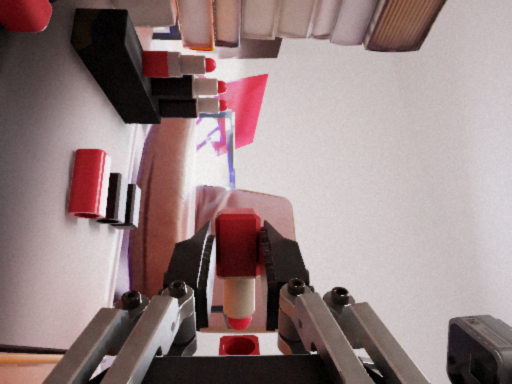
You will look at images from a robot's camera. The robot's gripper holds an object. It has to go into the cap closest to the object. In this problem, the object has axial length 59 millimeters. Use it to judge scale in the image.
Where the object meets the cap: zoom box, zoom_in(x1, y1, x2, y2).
zoom_in(150, 204, 330, 384)
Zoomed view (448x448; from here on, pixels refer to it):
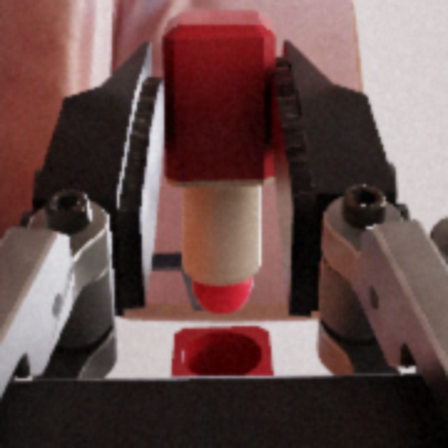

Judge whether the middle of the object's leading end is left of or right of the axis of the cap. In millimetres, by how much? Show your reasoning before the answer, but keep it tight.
Leading end at [222, 309], cap at [222, 354]
Gap along the axis ≈ 12.7 mm
Pushed straight in, it lands at [222, 367]
Its miss has a component of 0.5 px right
Scale that way ≈ 4.89 px/mm
Offset = 0.5 / 4.89 = 0.1 mm
=> Right, 0.1 mm

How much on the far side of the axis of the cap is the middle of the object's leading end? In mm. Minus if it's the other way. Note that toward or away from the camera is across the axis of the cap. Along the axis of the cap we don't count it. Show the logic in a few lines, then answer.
Leading end at [222, 309], cap at [222, 354]
Gap along the axis ≈ 12.7 mm
Pushed straight in, it lands at [222, 367]
Its miss has a component of 12.8 px closer to the camera
Scale that way ≈ 2.94 px/mm
Offset = 12.8 / 2.94 = 4.4 mm
=> -4.4
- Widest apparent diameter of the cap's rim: 80 px
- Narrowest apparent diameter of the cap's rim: 47 px
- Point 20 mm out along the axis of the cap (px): [221, 264]
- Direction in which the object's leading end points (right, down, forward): [0.00, 0.99, 0.13]
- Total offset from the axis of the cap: 4.4 mm
